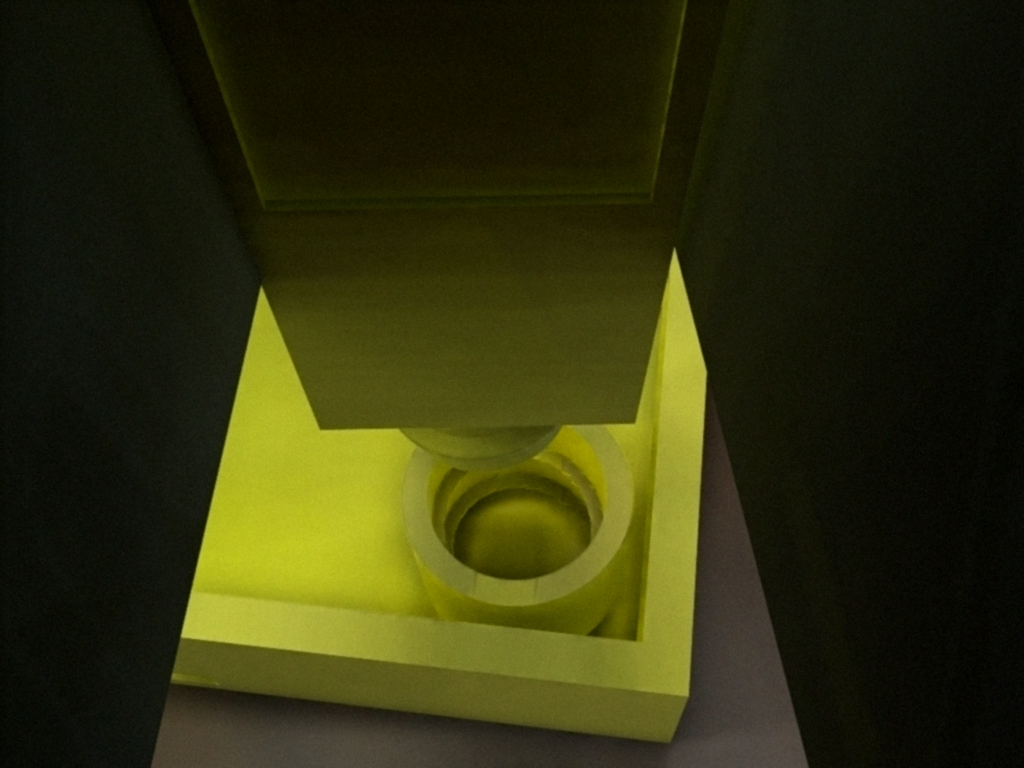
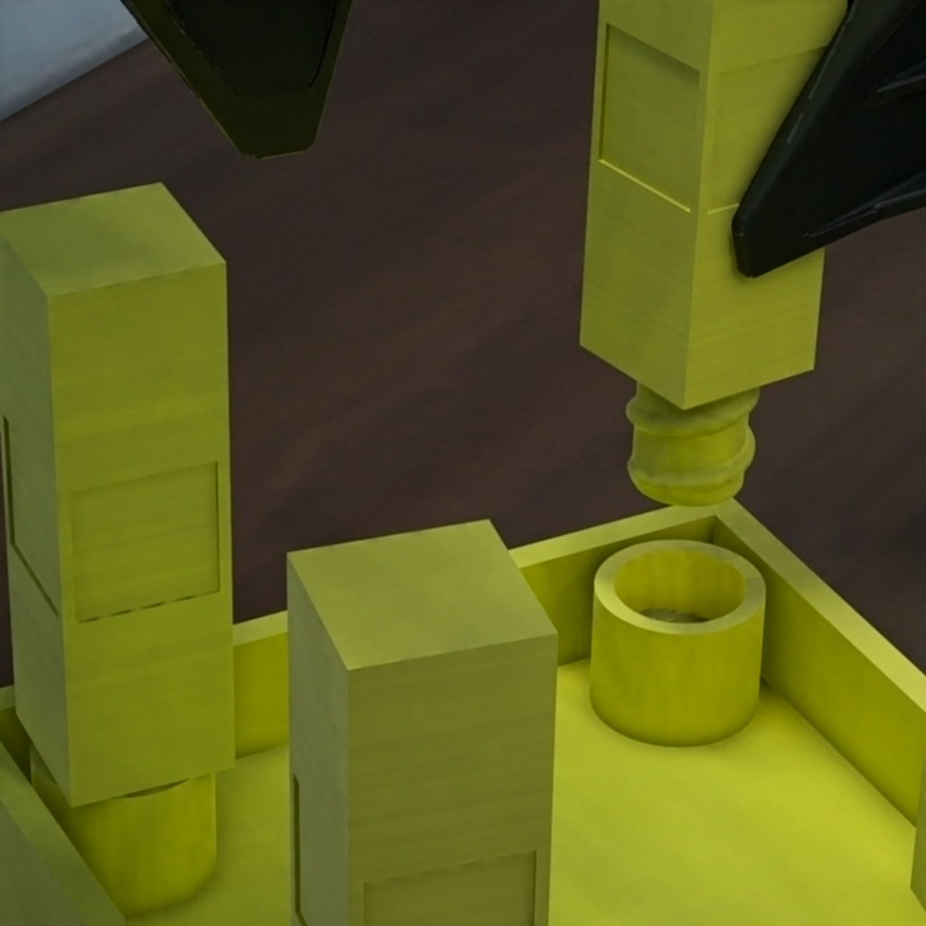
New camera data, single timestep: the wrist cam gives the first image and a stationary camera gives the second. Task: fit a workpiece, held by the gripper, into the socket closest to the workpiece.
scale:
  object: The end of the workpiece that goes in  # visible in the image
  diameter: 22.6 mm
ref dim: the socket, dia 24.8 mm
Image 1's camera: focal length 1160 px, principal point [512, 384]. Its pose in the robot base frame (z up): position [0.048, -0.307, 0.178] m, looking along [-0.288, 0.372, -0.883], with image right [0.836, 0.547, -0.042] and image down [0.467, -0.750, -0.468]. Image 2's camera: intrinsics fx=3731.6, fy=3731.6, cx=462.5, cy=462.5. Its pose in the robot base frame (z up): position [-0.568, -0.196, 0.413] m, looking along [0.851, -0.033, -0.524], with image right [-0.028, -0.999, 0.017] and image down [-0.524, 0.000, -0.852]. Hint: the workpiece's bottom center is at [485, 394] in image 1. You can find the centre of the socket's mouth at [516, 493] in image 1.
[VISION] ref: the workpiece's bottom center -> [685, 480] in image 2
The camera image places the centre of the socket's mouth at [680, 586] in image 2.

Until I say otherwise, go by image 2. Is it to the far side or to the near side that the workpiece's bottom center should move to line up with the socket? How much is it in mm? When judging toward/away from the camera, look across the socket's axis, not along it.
Far side, 3.5 mm
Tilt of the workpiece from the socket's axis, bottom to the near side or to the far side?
Near side
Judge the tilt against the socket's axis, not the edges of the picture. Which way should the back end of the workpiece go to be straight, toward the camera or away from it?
Toward the camera, by 3.3°.
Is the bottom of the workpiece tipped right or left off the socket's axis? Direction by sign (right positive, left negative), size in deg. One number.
-0.9
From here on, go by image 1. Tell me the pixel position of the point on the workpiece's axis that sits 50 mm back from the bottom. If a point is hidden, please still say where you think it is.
[467, 135]
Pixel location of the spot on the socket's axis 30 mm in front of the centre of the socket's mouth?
[506, 392]
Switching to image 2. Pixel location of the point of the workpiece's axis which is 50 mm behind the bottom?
[704, 230]
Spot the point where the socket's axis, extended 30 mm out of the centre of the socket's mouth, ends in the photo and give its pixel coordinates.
[687, 448]
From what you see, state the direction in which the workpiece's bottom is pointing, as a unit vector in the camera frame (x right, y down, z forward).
[-0.04, 0.88, 0.48]
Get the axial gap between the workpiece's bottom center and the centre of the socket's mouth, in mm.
25.3 mm
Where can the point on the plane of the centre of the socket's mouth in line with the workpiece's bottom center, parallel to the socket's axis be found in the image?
[679, 596]
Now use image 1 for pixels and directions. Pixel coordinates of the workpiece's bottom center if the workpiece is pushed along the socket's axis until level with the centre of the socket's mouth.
[497, 478]
